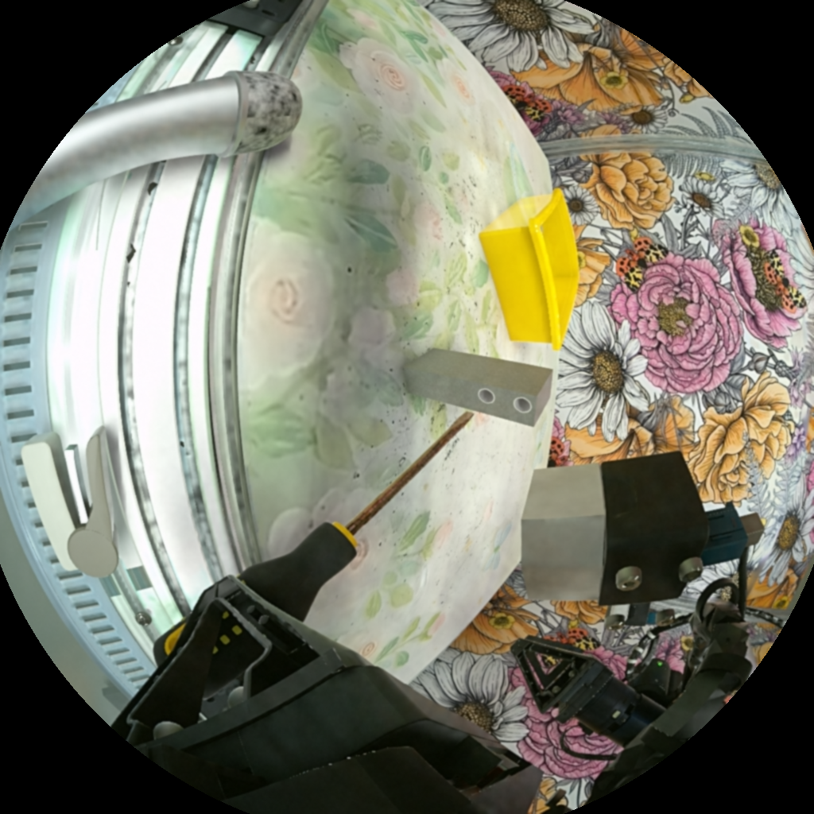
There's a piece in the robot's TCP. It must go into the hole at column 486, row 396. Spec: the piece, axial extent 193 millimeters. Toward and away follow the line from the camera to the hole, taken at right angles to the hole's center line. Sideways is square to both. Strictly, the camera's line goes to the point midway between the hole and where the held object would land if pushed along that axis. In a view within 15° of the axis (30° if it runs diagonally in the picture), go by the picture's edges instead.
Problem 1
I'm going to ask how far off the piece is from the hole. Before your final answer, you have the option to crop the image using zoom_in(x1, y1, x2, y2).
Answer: zoom_in(410, 340, 530, 460)
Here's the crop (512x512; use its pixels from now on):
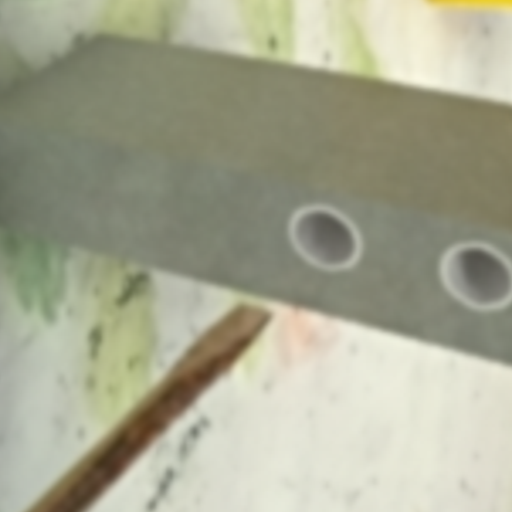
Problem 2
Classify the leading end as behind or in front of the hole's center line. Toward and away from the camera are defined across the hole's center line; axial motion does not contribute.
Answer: in front
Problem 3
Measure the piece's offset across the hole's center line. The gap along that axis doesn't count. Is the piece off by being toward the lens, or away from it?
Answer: Toward the lens, 9.4 mm.
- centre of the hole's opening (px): (324, 238)
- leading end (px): (256, 309)
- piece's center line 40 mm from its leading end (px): (87, 481)
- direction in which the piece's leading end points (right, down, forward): [0.62, -0.48, 0.62]
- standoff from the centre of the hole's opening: 32.8 mm
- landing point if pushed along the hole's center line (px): (355, 202)
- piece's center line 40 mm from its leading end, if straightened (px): (90, 483)
